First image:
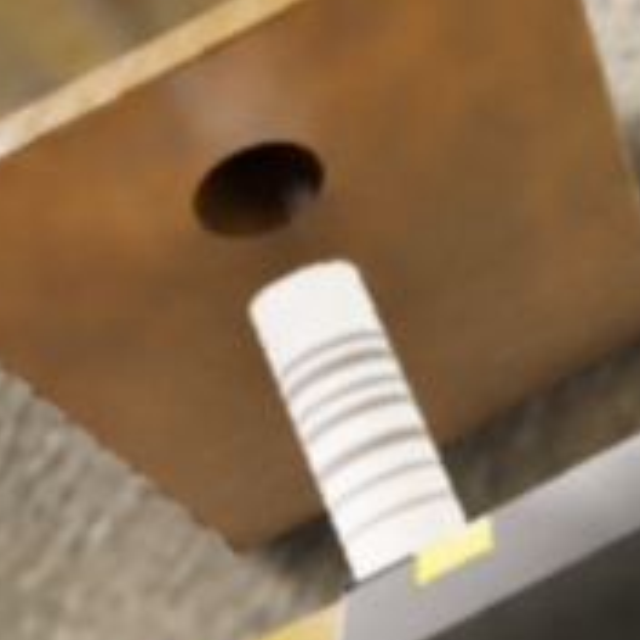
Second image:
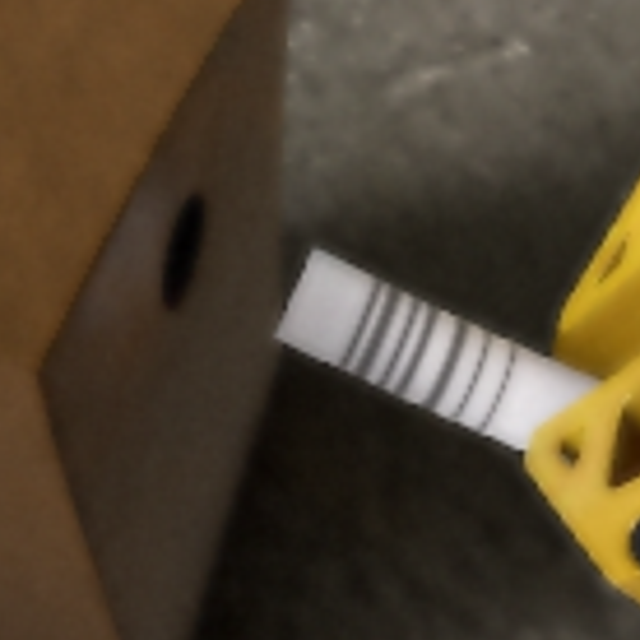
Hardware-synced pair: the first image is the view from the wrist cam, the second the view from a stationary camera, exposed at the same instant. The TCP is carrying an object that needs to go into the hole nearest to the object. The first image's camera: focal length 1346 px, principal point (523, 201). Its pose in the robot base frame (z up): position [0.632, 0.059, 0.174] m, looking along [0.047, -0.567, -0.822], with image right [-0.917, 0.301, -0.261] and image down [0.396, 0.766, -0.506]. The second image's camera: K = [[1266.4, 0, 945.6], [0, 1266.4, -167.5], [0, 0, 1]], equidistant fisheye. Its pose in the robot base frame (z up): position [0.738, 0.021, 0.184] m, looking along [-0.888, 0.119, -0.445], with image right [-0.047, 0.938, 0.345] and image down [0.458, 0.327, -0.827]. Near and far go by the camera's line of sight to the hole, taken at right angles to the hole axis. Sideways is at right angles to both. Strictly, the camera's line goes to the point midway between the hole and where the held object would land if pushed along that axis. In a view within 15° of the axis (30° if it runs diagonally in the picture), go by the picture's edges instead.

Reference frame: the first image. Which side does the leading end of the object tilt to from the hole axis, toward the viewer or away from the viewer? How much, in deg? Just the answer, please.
14 degrees toward
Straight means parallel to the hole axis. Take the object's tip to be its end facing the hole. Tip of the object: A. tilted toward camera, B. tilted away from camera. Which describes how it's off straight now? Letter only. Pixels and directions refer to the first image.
A
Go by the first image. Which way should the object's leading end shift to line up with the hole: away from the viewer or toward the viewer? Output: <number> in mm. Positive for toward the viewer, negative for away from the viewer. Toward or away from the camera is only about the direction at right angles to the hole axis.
0.8
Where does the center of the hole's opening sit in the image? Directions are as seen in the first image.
(259, 191)
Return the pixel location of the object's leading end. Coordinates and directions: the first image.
(304, 291)
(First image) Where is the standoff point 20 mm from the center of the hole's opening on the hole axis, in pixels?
(326, 343)
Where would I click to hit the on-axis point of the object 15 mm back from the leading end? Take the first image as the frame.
(362, 432)
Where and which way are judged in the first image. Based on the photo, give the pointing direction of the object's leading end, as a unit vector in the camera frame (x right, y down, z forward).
[-0.42, -0.84, 0.35]
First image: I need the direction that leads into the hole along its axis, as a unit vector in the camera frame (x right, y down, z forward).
[-0.42, -0.71, 0.57]
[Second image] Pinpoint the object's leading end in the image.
(294, 291)
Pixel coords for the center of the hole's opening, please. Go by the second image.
(183, 251)
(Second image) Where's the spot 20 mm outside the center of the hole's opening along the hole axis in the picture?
(356, 304)
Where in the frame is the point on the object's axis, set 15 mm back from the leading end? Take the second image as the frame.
(420, 353)
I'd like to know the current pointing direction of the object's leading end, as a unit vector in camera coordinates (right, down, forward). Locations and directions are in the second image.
[-0.83, -0.48, -0.28]
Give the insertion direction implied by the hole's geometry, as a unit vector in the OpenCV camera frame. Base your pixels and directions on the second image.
[-0.94, -0.26, -0.23]
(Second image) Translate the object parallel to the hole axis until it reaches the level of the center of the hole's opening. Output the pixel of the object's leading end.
(183, 256)
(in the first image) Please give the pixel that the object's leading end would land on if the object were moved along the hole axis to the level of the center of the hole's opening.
(262, 195)
